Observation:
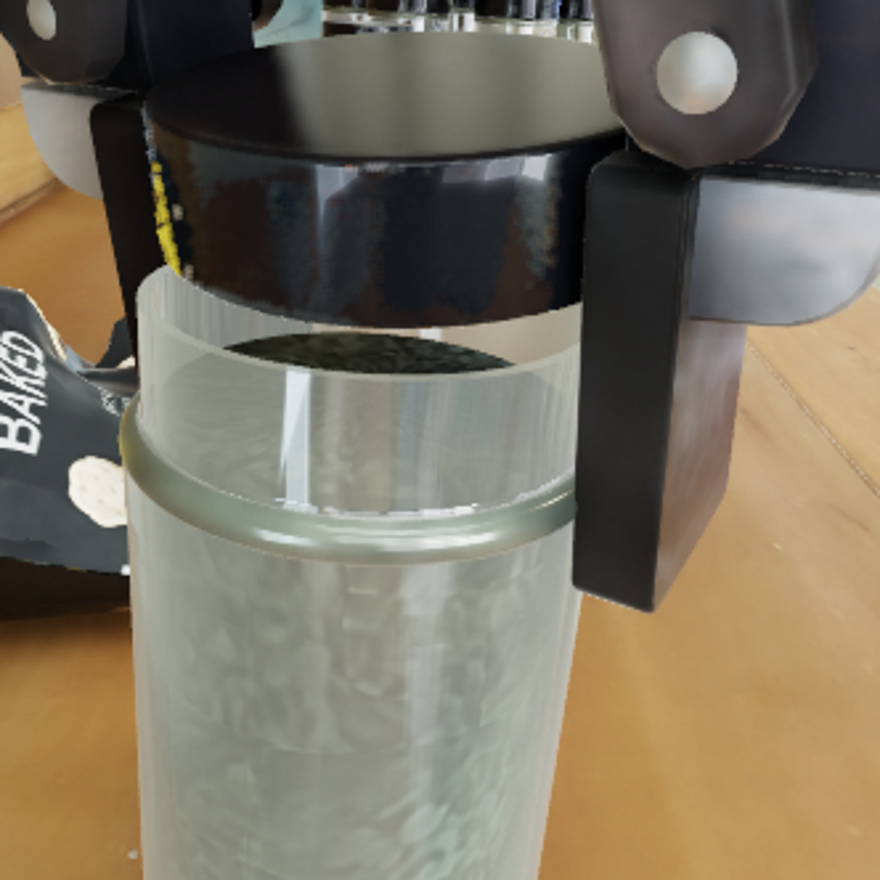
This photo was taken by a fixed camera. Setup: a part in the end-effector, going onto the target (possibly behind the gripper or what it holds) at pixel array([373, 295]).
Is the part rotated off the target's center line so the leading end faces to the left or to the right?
Right
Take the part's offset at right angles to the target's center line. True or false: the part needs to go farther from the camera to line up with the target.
False
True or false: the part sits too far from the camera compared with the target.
True
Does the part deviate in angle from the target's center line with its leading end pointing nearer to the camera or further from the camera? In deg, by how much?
Further, 7°
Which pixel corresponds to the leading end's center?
[412, 221]
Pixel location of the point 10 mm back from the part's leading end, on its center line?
[410, 108]
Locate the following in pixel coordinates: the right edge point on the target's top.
[605, 310]
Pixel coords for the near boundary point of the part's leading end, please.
[413, 331]
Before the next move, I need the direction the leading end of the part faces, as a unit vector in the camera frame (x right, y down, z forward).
[0.03, 0.86, 0.51]
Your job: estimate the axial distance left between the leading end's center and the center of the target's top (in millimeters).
5 mm
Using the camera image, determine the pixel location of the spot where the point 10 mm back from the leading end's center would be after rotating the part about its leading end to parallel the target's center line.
[420, 106]
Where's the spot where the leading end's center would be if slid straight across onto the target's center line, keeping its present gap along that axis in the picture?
[376, 234]
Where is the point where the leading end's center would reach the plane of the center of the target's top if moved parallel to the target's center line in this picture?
[408, 280]
